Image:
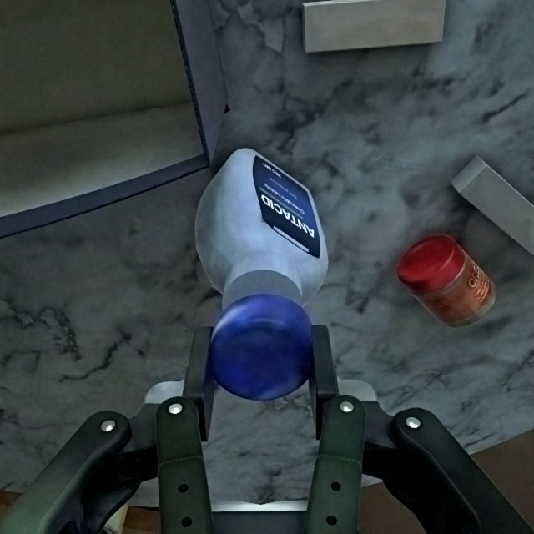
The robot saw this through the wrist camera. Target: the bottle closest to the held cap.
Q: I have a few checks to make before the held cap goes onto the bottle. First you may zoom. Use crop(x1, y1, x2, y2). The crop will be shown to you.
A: crop(90, 160, 340, 410)
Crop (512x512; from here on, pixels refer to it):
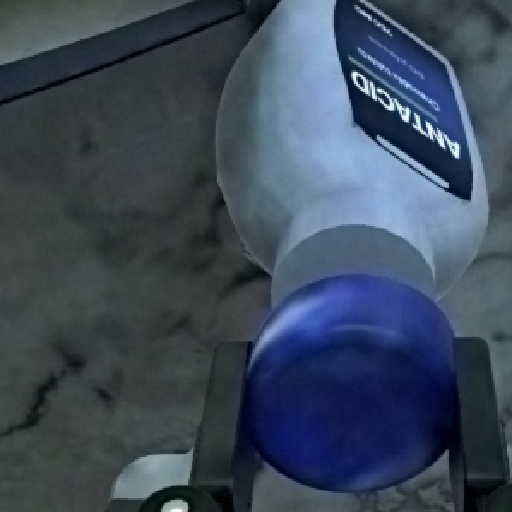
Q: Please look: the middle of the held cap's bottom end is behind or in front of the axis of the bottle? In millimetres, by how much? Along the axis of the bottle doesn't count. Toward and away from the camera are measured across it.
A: in front, 9.3 mm
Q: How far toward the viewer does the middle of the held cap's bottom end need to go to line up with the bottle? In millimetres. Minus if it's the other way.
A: -9.3
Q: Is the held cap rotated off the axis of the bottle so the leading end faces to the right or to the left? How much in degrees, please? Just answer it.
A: 0°
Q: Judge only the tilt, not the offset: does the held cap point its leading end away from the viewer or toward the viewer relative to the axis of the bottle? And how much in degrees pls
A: toward, 1°
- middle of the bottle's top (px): (354, 297)
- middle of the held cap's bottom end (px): (354, 359)
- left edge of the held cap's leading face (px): (249, 360)
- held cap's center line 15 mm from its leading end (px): (354, 413)
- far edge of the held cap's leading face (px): (355, 437)
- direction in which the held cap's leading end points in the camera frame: [-0.01, -0.52, 0.85]
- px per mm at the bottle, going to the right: 4.6
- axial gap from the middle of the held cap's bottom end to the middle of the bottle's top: 33.3 mm
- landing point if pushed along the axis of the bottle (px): (353, 261)
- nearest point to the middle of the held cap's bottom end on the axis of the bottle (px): (355, 398)
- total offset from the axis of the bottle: 9.3 mm
